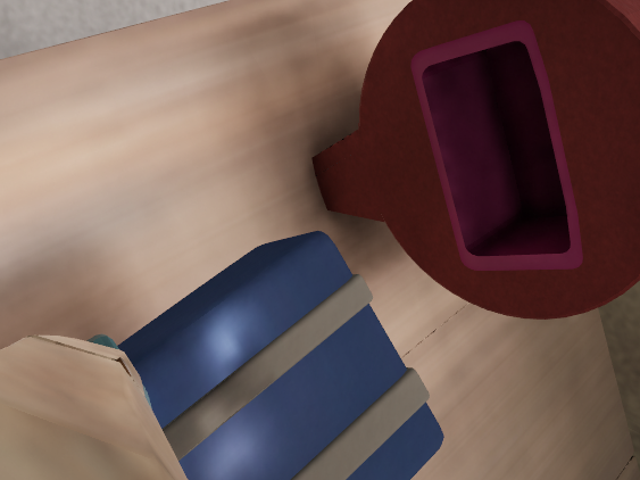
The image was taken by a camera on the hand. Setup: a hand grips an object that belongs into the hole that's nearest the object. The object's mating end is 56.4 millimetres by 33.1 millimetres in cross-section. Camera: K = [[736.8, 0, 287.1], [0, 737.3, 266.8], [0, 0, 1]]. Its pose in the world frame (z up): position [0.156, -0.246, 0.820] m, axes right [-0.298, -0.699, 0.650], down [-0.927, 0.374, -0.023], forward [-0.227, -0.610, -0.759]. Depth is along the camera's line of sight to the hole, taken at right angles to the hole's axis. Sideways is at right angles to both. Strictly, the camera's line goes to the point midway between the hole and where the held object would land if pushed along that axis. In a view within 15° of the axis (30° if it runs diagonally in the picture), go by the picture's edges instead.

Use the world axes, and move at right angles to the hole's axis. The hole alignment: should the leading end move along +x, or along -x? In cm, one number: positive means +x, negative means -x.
2.23
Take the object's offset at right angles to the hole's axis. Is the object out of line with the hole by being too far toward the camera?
No
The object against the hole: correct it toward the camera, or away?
toward the camera
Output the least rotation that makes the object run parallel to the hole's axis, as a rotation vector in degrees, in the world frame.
[8, 0, -10]
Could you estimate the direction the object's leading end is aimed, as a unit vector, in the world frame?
[0.18, -0.97, 0.14]
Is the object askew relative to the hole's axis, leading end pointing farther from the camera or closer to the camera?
Closer
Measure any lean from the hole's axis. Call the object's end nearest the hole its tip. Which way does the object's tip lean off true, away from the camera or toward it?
Toward
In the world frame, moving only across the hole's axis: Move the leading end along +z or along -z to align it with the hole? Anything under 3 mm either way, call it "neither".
neither
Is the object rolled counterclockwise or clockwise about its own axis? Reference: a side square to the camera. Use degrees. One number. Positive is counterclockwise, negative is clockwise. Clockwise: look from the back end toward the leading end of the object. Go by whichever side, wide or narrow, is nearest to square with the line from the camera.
-21.0
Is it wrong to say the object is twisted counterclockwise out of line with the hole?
No
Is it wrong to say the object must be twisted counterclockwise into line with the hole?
Yes
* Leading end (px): (354, 335)
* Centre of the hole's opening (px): (495, 157)
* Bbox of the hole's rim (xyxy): [419, 36, 576, 256]
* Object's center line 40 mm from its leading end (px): (223, 446)
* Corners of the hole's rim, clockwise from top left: (419, 68), (528, 36), (576, 252), (467, 256)
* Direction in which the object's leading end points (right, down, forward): [0.72, -0.53, 0.45]
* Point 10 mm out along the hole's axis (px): (475, 168)
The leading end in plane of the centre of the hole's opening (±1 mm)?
No
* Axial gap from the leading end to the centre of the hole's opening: 6.84 cm
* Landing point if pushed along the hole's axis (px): (507, 233)
